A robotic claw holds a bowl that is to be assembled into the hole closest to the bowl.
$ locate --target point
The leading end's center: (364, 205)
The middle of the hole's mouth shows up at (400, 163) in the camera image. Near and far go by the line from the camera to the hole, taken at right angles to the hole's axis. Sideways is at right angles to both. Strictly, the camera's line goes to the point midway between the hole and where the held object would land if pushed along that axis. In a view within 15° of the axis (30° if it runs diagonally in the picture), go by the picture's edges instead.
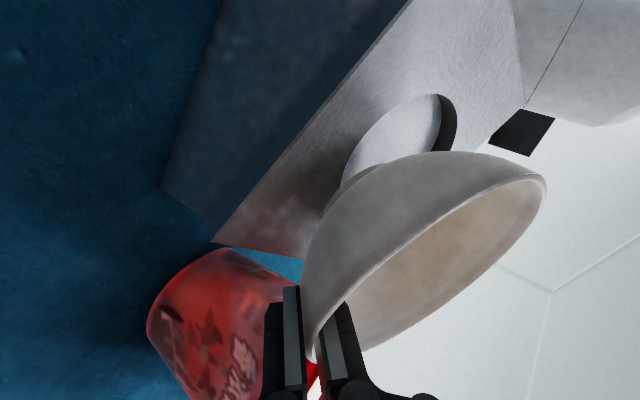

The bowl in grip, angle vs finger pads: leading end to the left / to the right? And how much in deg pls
19° left
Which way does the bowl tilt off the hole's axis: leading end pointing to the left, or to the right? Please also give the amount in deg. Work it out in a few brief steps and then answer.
Leading end at (364, 205)
50 mm back along its center line: (426, 281)
If it were straight, that would be at (426, 281)
The difference has a component of 0.4 px to the right
At about 2.27 px/mm, that's 0.4 / 2.27 = 0.2 mm
Its back end leans asin(0.2 / 50) = 0° that way
So: 0°
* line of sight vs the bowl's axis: 59°
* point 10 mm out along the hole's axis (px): (412, 174)
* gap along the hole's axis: 10.0 mm
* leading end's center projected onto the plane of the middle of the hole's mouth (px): (355, 193)
